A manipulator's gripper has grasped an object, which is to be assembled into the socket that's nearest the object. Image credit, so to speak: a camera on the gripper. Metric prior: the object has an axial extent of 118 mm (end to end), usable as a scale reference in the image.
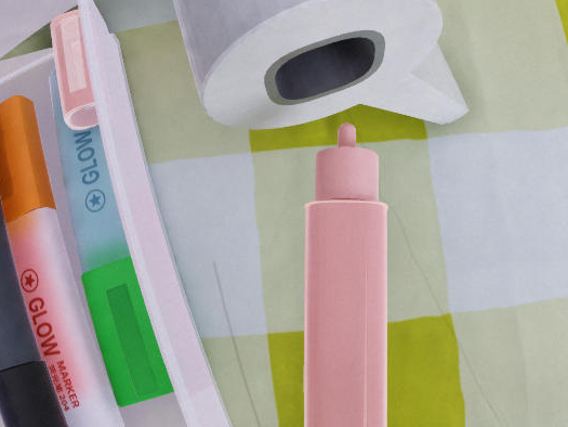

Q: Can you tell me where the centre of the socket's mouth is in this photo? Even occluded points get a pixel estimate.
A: x=326, y=70
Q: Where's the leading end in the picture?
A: x=346, y=123
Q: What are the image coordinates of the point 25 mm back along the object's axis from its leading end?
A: x=345, y=259
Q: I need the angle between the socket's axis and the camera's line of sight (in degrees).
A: 65°
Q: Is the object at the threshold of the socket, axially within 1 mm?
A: No
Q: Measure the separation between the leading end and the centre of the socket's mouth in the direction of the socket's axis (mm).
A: 11 mm
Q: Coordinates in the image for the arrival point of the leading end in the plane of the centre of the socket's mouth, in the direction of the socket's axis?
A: x=326, y=72
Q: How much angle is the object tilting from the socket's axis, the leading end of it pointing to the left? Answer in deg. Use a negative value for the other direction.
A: -20
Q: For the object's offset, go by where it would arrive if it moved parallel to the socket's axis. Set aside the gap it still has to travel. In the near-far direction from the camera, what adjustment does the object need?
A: Move it nearer the camera.
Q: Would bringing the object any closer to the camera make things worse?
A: No
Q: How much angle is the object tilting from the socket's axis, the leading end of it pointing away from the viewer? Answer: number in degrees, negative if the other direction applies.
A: 3
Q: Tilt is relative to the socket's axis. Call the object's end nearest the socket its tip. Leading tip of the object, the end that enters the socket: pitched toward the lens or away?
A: Away
